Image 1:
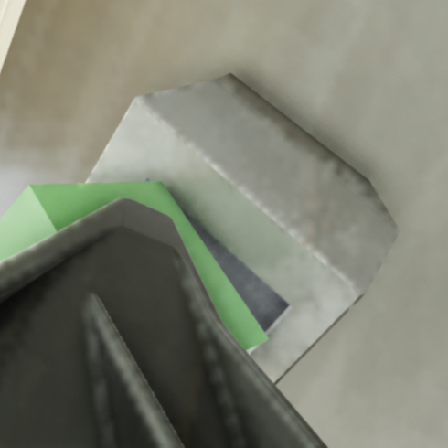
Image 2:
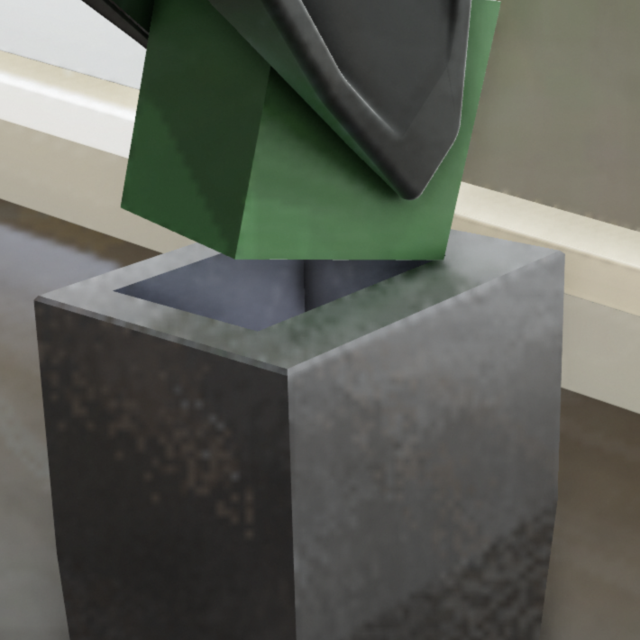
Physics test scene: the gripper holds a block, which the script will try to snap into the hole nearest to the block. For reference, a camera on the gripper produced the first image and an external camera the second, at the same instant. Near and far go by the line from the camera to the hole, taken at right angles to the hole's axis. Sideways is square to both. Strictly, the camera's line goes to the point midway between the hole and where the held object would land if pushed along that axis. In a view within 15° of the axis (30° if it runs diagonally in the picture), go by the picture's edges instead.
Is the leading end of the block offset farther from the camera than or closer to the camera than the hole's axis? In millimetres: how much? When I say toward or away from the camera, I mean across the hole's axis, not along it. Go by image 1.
0 mm

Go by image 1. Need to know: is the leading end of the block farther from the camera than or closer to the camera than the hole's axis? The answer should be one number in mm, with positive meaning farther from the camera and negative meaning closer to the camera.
0

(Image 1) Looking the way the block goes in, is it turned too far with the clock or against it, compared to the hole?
With it
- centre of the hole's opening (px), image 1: (184, 283)
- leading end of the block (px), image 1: (171, 292)
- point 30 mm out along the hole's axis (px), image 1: (104, 347)
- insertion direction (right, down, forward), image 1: [0.46, -0.24, 0.85]
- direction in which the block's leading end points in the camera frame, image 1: [0.55, -0.02, 0.83]
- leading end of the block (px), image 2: (283, 234)
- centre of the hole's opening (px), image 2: (282, 272)
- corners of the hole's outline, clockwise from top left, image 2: (112, 290), (302, 225), (446, 255), (257, 331)
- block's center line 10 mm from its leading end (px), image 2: (297, 164)
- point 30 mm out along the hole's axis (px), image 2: (275, 60)
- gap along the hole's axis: 6 mm
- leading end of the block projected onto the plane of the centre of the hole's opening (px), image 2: (285, 272)
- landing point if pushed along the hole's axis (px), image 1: (184, 282)

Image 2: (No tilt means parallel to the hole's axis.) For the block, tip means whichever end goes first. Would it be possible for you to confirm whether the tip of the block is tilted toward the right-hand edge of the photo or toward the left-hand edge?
It is tilted toward the left-hand edge.

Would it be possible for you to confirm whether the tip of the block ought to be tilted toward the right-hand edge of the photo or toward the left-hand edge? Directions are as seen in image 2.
It ought to be tilted toward the right-hand edge.
